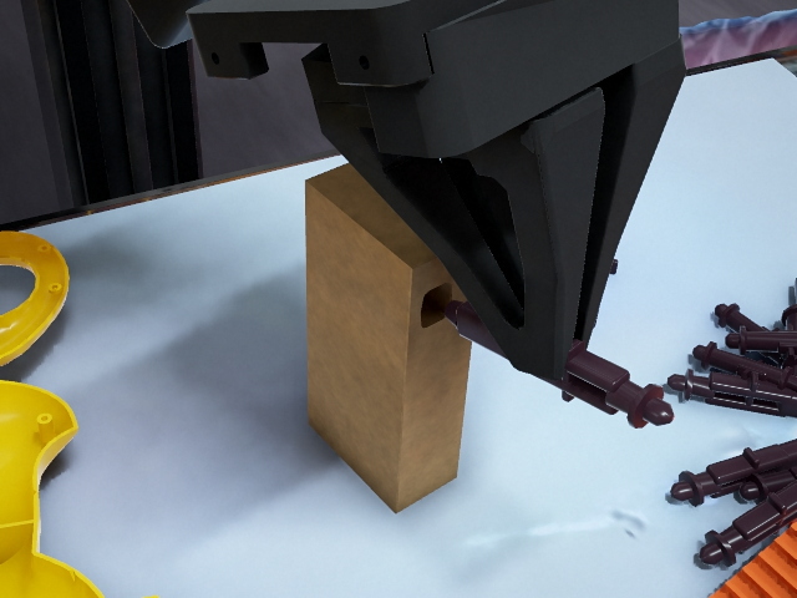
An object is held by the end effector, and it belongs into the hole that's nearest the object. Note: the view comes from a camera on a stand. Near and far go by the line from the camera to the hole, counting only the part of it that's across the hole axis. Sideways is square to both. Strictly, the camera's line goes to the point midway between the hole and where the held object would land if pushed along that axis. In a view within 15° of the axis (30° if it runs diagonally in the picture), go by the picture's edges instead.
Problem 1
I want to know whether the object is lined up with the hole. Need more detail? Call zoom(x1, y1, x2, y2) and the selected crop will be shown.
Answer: zoom(390, 270, 520, 400)
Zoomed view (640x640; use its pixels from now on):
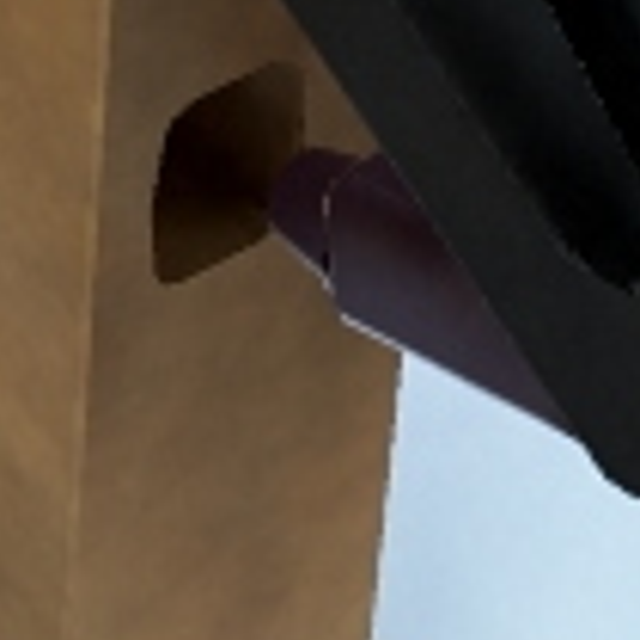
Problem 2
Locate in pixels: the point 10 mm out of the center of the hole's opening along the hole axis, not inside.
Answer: x=352, y=277
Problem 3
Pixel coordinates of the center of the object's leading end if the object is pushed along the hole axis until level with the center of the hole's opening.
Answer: x=242, y=140
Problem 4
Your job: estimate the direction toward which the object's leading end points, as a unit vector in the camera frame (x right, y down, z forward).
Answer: [-0.70, -0.36, 0.61]
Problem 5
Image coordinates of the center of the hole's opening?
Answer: x=228, y=172
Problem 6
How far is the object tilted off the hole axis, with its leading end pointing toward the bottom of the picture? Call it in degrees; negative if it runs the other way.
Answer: 11
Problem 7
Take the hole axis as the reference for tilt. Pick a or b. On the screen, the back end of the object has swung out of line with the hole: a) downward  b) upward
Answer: b
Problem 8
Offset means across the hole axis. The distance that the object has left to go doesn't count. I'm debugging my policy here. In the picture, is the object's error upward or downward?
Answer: Upward
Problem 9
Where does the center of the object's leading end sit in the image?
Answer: x=301, y=190
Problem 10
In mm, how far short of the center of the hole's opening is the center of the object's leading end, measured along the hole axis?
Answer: 4.8 mm
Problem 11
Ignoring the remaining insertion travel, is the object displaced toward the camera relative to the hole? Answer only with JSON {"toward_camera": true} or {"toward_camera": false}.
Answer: {"toward_camera": true}
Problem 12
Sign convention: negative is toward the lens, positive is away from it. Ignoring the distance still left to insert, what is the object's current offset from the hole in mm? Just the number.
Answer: -0.9
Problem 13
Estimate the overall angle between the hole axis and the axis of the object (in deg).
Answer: 11 degrees
